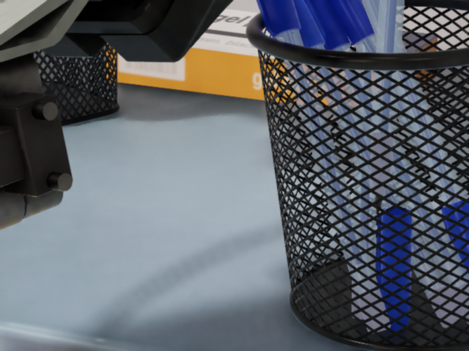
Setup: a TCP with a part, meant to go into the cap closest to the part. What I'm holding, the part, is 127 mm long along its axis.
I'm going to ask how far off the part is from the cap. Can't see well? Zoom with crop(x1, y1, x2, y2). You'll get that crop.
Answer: crop(320, 150, 450, 280)
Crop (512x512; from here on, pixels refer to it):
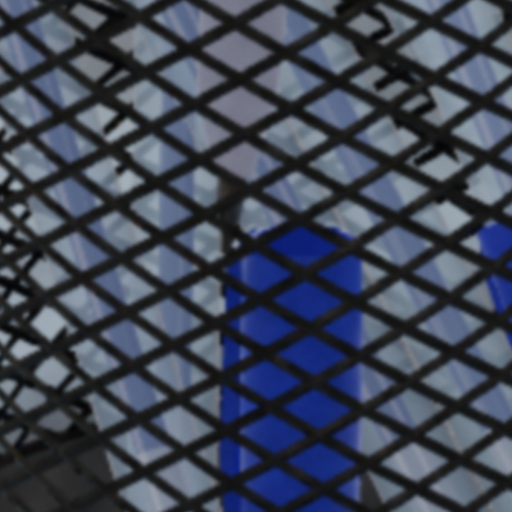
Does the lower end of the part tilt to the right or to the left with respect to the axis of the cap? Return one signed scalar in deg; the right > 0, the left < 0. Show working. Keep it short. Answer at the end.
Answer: Lower end at [227, 252]
10 mm back along its center line: [235, 124]
If it were straight, that would be at [227, 131]
The difference has a component of 8.5 px to the right
At about 13.06 px/mm, that's 8.5 / 13.06 = 0.7 mm
Its upper end leans asin(0.7 / 10) = 4° that way, so its lower end points to the left
Answer: -4
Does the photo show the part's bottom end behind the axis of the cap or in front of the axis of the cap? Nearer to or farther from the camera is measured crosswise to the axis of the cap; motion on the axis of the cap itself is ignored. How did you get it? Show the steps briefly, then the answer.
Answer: Lower end at [227, 252], cap at [302, 241]
Gap along the axis ≈ 1.7 mm
Pushed straight in, it lands at [227, 273]
Its miss has a component of 32.4 px toward the viewer
Scale that way ≈ 4.42 px/mm
Offset = 32.4 / 4.42 = 7.3 mm
Answer: in front
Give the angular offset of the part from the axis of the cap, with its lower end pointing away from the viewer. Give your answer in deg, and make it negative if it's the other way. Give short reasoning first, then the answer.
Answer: If it were straight, the part would be seen about 70° from end-on
It's seen about 86° from end-on
Its upper end leans 86 - 70 = 16° away from the viewer, so its lower end points toward the viewer
Answer: -16
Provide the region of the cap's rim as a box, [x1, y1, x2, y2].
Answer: [253, 225, 351, 257]
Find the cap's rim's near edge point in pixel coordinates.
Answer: [302, 258]
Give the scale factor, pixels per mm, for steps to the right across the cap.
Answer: 12.8
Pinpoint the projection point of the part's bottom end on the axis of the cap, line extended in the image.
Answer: [302, 220]
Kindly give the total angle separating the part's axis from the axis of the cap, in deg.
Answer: 16 degrees
